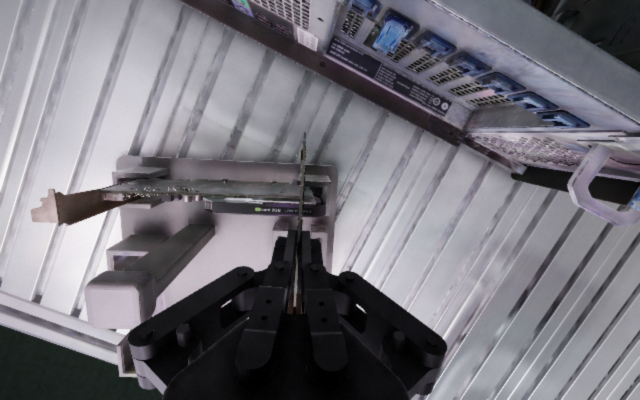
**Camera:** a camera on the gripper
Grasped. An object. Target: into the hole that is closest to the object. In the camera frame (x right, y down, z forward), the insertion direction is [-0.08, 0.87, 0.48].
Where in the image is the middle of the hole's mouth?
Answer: (294, 307)
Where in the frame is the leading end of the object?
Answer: (295, 289)
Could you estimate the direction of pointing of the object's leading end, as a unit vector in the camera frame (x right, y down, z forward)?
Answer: [-0.09, 0.77, 0.63]
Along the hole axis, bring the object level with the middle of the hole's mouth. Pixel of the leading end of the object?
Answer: (294, 309)
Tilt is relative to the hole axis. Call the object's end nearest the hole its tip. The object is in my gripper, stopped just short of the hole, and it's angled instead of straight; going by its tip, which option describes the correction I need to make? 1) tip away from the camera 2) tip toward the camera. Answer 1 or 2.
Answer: 2
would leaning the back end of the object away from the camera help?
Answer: yes
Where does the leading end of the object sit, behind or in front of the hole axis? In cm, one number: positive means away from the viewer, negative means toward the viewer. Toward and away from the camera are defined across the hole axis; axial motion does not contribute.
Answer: -0.23
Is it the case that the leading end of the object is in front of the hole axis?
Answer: yes
